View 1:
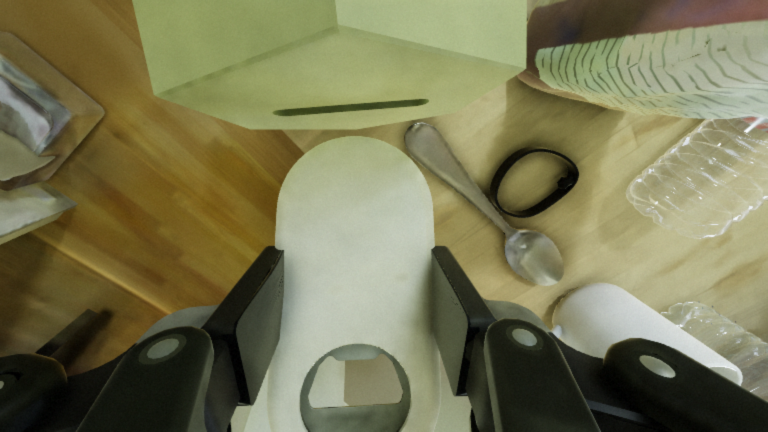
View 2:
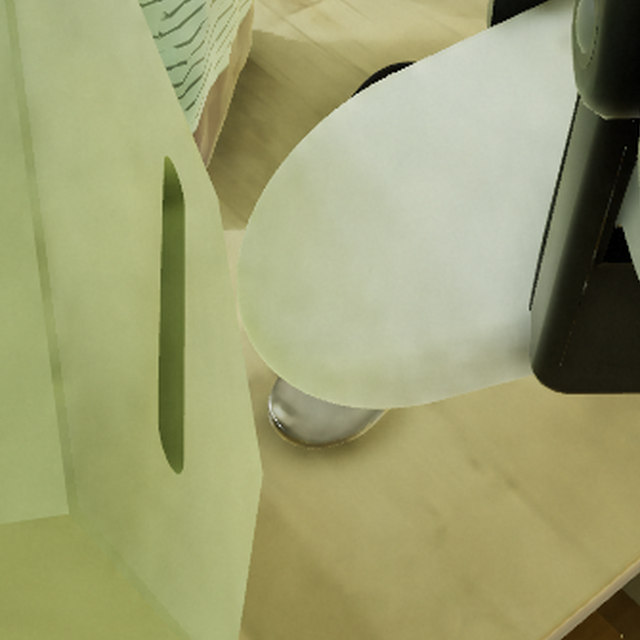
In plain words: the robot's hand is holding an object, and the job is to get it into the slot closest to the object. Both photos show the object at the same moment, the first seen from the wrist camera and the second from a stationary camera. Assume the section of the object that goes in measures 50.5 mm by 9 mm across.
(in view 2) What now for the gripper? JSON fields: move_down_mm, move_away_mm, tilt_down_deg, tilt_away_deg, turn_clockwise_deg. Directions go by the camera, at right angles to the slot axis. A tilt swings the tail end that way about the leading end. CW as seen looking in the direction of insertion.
{"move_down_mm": 0.0, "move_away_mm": -0.8, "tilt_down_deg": 9, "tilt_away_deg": 19, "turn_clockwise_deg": -1}
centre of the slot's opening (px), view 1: x=352, y=107
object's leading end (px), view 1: x=357, y=137
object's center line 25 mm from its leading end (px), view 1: x=356, y=209
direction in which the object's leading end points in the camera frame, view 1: [-0.02, -0.98, 0.18]
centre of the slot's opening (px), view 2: x=172, y=298
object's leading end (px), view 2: x=243, y=284
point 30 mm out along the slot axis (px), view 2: x=395, y=253
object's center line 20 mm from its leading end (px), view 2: x=376, y=231
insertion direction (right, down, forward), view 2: [-0.95, 0.19, 0.23]
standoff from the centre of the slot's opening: 0.0097 m
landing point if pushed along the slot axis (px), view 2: x=174, y=297
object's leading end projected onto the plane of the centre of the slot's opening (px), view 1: x=353, y=108
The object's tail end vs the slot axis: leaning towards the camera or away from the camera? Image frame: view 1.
towards
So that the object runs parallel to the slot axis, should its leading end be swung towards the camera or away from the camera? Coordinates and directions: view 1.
towards
